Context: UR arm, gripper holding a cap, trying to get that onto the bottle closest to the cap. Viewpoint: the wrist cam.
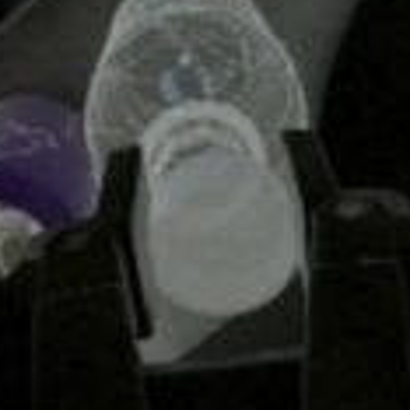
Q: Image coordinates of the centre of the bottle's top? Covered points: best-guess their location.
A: [203, 183]

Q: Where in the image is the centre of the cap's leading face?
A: [221, 219]

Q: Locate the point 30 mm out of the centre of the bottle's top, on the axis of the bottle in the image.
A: [210, 235]

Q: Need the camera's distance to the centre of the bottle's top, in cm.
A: 20.3 cm

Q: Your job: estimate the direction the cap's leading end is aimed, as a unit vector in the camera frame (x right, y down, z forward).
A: [-0.06, -0.46, 0.89]

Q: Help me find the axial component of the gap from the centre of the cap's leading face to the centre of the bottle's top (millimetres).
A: 30.4

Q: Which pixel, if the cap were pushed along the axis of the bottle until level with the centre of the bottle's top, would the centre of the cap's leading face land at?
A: [213, 168]

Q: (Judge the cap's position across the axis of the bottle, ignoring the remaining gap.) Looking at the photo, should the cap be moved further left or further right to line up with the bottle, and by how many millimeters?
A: Further left, 2.6 mm

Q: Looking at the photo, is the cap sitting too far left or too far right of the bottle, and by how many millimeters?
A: Too far right, 2.6 mm

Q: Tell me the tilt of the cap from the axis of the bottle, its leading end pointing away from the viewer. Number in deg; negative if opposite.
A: -3.8

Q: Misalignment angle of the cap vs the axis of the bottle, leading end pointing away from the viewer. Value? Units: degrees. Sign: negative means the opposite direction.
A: -3.8

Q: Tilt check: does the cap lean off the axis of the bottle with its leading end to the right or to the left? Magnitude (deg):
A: 2.3° right

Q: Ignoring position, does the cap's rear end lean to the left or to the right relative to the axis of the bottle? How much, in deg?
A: 2.3° left

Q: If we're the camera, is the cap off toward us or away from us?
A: toward us
